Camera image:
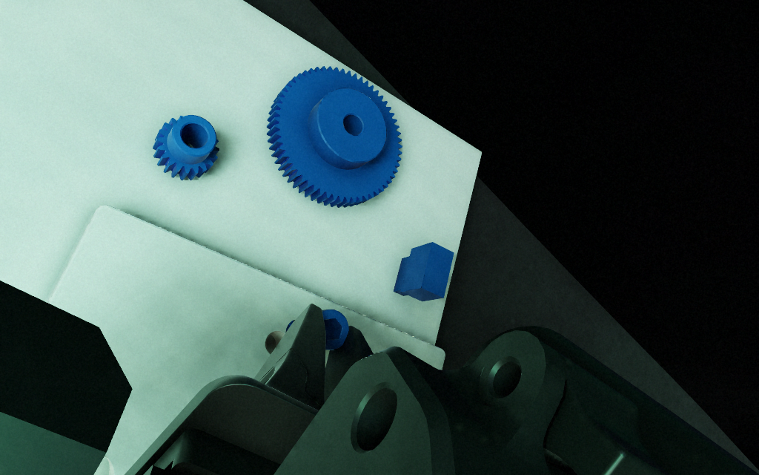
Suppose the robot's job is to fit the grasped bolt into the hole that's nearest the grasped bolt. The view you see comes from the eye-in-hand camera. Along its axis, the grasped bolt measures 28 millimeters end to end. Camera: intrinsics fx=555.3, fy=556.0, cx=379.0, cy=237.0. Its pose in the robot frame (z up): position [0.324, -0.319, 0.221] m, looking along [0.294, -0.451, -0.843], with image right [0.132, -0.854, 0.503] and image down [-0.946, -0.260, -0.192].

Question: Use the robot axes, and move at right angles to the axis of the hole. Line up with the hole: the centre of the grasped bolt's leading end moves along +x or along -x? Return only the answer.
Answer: -x
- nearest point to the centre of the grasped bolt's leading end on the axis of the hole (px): (289, 342)
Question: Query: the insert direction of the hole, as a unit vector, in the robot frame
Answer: [0.00, 0.00, -1.00]
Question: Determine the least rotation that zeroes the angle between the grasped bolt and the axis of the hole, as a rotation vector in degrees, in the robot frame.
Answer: [-2, 1, 0]
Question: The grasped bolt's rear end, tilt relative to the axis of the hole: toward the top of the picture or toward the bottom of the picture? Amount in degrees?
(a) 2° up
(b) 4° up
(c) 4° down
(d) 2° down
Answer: d
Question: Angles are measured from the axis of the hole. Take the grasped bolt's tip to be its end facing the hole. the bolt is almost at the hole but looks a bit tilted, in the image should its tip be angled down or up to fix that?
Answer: its tip should be angled down.
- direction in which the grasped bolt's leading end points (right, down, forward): [-0.52, 0.16, 0.84]
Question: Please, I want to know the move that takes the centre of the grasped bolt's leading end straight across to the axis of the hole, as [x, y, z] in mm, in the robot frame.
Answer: [-4.2, 1.5, 0.0]
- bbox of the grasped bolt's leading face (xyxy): [285, 319, 306, 342]
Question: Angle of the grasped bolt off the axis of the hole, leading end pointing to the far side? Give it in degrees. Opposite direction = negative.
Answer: -1
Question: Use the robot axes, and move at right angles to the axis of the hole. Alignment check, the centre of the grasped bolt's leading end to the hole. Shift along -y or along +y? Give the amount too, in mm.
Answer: +y, 1.5 mm
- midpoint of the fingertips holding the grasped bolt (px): (321, 325)
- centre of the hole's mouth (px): (277, 343)
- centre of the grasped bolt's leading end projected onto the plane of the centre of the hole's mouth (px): (283, 332)
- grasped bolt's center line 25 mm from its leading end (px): (327, 329)
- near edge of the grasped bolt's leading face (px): (285, 332)
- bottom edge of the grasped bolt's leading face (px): (296, 342)
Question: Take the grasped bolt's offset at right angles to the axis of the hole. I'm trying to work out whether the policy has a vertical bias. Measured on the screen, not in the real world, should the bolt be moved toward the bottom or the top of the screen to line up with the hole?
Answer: Bottom
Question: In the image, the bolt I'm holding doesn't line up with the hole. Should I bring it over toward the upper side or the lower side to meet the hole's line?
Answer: lower
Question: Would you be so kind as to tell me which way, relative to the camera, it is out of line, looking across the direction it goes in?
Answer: Away from the camera
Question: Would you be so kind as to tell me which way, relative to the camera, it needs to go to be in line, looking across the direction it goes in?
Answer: Toward the camera
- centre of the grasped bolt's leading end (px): (295, 331)
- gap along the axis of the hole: 12.7 mm
